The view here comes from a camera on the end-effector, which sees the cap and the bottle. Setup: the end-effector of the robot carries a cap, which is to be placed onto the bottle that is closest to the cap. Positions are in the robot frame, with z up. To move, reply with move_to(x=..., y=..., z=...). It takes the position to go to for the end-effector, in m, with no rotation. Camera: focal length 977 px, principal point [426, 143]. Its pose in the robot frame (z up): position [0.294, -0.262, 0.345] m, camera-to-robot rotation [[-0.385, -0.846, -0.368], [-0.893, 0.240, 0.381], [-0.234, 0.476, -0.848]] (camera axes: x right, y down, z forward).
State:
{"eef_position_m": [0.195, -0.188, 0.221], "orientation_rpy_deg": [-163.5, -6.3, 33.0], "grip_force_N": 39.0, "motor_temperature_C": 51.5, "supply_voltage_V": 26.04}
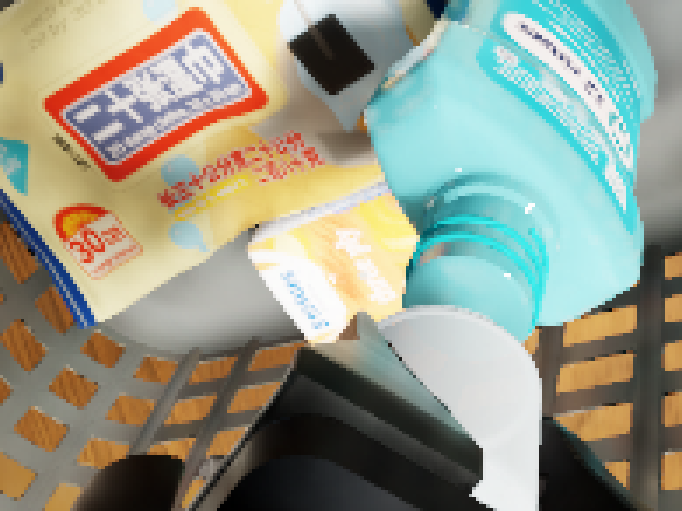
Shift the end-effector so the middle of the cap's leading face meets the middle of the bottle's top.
move_to(x=0.190, y=-0.185, z=0.197)
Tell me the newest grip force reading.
39.0 N
